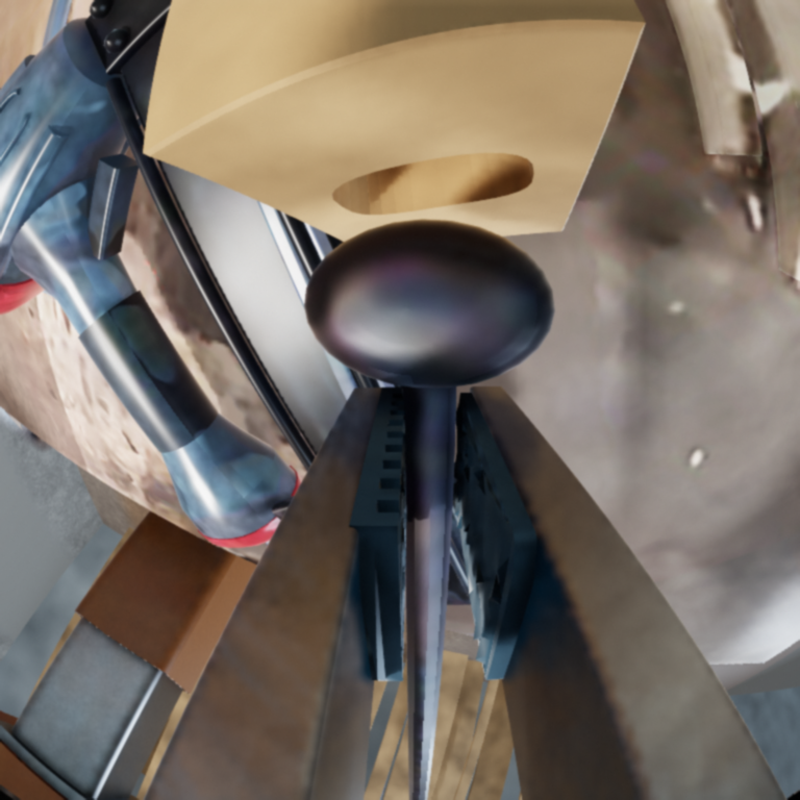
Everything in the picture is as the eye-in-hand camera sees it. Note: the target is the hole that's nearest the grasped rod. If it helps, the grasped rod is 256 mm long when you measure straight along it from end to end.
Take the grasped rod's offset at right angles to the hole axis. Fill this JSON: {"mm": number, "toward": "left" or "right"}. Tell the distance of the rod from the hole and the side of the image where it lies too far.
{"mm": 2.1, "toward": "left"}

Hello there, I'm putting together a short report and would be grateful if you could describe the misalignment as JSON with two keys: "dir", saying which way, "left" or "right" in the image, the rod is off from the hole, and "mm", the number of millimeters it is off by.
{"dir": "left", "mm": 2.1}

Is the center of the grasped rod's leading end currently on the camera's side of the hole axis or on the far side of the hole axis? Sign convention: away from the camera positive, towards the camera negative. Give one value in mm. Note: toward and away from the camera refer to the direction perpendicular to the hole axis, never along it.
-16.1

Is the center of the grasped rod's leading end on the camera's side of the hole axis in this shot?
Yes

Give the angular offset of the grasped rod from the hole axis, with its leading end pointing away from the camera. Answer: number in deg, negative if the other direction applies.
-9

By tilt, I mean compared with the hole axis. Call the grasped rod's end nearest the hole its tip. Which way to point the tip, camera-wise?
Away from the camera.

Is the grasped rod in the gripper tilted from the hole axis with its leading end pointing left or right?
Right

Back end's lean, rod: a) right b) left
b
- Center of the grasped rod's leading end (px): (426, 221)
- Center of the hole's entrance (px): (433, 187)
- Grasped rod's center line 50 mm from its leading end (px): (426, 506)
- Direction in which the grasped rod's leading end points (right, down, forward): [-0.02, -0.96, -0.29]
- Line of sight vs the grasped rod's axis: 82°
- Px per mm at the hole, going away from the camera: 1.8
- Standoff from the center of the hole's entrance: 12.5 mm
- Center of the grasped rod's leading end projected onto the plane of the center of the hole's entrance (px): (417, 153)
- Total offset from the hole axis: 16.2 mm
